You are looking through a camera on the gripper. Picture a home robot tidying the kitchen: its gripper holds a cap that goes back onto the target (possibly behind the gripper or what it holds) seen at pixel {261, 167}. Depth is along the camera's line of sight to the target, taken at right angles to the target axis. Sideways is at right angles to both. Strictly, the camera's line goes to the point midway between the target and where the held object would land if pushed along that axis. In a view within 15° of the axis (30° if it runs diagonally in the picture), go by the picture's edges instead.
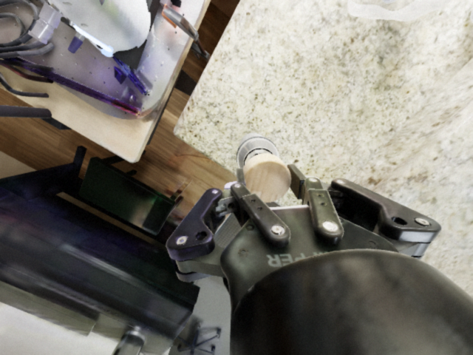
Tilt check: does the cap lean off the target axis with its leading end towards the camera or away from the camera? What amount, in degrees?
8 degrees towards
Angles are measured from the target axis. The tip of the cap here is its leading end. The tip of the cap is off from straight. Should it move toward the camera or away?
away
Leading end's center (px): (263, 173)
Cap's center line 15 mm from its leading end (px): (266, 179)
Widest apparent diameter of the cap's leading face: 44 px
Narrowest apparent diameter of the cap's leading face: 39 px
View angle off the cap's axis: 27 degrees
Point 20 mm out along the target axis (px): (262, 172)
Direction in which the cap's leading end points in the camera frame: [-0.03, -0.43, 0.90]
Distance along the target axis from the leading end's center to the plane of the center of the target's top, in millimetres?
Hard to tell at this size: roughly 21 to 42 mm. A closer look would settle it.
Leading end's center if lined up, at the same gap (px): (263, 173)
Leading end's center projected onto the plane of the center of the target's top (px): (261, 168)
